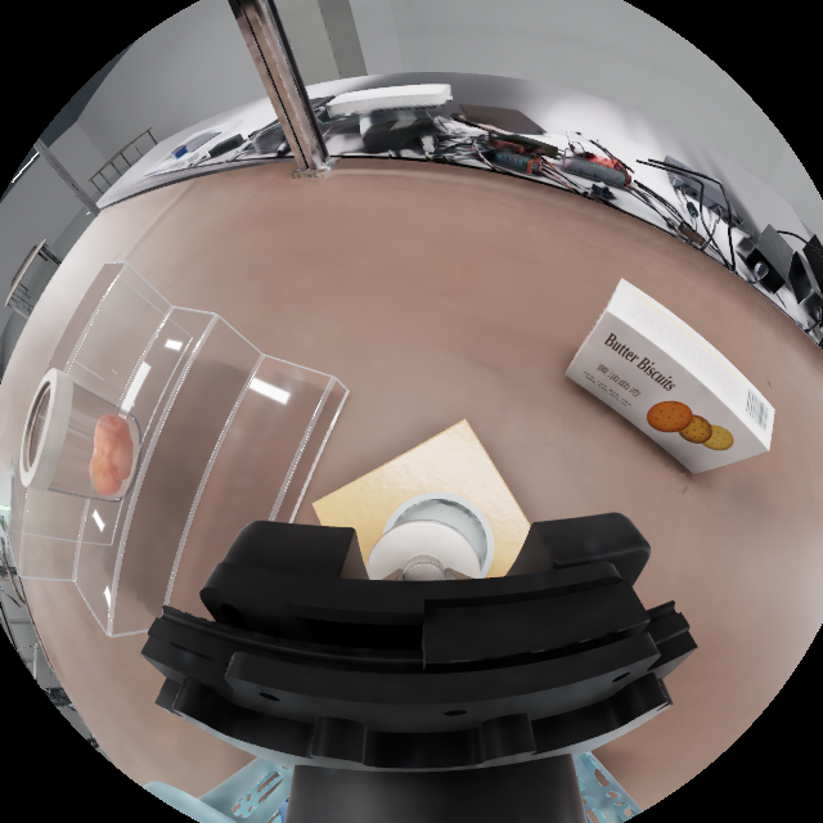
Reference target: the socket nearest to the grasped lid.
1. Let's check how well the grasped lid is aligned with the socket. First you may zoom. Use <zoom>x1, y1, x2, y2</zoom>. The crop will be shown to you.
<zoom>320, 420, 560, 660</zoom>
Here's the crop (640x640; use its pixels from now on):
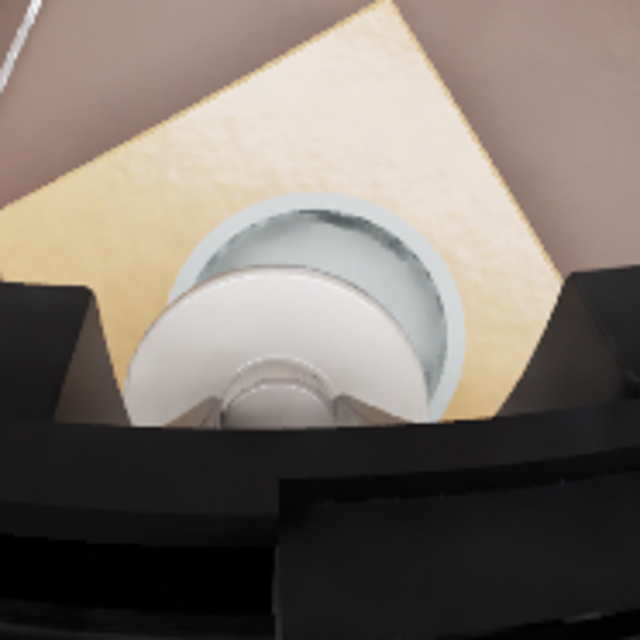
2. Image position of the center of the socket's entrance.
(312, 340)
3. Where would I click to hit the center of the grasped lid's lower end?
(275, 412)
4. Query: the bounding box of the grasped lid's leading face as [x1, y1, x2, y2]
[122, 263, 426, 552]
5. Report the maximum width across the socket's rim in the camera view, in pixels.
267 px
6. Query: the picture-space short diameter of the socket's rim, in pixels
257 px
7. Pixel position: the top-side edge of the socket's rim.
(311, 209)
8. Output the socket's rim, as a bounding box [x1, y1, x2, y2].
[180, 209, 447, 468]
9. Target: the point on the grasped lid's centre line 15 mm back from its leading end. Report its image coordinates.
(277, 424)
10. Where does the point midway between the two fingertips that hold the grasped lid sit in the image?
(272, 413)
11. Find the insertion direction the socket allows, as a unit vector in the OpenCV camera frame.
[0.13, 0.32, 0.94]
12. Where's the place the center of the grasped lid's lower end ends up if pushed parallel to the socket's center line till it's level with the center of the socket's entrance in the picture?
(288, 387)
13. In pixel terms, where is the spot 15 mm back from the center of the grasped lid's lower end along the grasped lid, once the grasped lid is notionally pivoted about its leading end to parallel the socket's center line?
(267, 425)
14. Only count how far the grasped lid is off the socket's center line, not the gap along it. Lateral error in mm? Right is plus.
-5.8 mm
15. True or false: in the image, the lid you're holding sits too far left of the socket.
True
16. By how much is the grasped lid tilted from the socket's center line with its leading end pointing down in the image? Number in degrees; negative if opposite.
1
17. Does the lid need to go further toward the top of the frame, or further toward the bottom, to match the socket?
Further toward the top
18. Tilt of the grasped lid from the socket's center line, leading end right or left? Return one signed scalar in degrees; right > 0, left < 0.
-7
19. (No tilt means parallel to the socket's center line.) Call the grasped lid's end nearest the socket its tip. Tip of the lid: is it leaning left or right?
Left.
